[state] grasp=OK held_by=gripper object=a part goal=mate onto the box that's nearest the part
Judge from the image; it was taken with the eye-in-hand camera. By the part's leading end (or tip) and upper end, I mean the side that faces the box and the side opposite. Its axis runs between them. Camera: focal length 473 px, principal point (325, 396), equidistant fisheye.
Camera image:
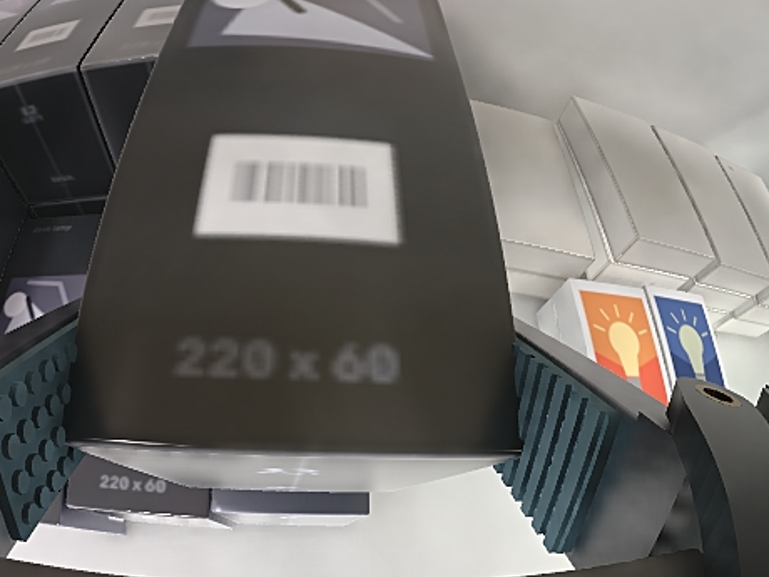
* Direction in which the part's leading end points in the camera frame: [-0.09, 0.25, 0.96]
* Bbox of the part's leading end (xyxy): [185, 105, 390, 492]
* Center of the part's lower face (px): (296, 256)

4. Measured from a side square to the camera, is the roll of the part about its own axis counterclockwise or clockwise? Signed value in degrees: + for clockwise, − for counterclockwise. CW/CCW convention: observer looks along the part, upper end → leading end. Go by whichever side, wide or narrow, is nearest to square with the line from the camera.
-1
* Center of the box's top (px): (295, 328)

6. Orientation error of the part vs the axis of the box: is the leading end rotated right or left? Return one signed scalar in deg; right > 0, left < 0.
-1

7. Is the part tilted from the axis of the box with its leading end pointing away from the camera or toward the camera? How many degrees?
Away, 4 degrees

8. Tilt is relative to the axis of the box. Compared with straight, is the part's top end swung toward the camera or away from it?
The top end is swung toward the camera.
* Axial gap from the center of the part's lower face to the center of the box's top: 57.4 mm
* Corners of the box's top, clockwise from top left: (240, 192), (361, 196), (370, 516), (209, 512)

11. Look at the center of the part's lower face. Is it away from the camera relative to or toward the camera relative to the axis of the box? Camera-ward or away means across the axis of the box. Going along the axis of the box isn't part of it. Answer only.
Away
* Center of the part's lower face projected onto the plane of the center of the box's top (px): (294, 320)
